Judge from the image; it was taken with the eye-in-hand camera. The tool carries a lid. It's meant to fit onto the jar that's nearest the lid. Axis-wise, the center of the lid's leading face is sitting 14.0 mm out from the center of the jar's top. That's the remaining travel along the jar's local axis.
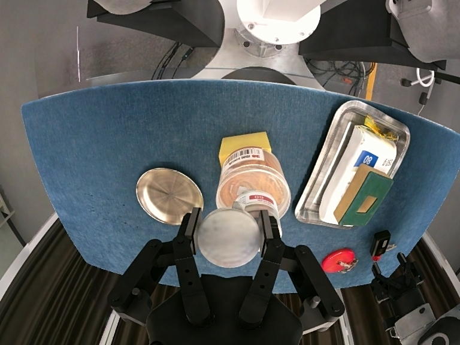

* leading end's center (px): [229, 236]
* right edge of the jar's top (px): [282, 235]
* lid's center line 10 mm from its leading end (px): [229, 240]
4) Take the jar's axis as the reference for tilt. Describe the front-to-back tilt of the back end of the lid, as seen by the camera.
Leaning toward the camera
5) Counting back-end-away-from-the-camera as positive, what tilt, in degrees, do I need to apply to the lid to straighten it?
27 degrees
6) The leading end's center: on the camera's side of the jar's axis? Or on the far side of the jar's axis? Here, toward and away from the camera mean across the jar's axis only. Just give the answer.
camera's side
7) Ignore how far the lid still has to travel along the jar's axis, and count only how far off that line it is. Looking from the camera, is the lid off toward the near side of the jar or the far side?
Near side
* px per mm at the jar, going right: 1.1
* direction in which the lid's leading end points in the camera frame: [0.03, -0.04, 1.00]
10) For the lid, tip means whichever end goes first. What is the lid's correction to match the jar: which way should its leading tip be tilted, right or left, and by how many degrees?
Right, 2 degrees
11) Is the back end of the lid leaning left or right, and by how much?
Right, 2°
